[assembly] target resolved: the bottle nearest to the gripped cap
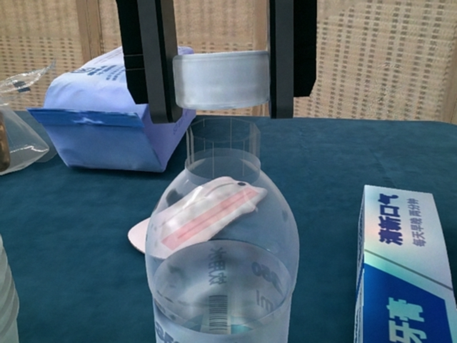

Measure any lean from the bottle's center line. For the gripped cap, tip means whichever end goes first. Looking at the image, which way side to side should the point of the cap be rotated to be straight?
Left
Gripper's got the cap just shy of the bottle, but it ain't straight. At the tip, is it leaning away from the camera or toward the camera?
Toward
